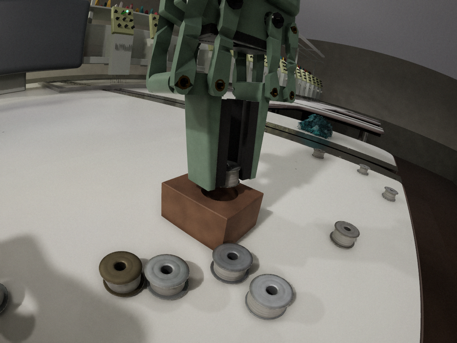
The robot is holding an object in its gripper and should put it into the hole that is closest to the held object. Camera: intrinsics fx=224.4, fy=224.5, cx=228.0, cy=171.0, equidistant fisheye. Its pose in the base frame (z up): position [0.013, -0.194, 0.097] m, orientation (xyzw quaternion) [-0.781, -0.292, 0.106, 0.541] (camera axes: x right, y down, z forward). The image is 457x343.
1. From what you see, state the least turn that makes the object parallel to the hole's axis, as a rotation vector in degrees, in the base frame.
[1, 5, 0]
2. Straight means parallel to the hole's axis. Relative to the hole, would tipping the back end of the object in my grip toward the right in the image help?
Yes
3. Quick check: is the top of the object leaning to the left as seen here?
Yes.
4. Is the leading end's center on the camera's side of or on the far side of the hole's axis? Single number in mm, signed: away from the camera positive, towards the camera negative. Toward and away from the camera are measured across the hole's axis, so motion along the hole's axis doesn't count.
2
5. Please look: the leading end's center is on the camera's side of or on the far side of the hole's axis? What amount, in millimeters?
2 mm to the far side
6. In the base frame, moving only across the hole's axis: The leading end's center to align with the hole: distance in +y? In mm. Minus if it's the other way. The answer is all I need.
-2
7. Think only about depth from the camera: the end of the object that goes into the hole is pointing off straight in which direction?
Toward the camera
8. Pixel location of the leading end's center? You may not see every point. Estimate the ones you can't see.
[222, 181]
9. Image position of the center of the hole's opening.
[219, 191]
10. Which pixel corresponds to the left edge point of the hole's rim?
[201, 188]
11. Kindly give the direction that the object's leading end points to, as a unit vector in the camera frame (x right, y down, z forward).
[-0.09, 0.94, 0.34]
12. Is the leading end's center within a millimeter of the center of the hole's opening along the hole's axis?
No
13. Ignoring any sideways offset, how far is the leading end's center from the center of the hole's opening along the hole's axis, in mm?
6 mm
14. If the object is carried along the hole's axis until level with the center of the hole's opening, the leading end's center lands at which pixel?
[221, 190]
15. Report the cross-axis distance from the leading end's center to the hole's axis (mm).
2
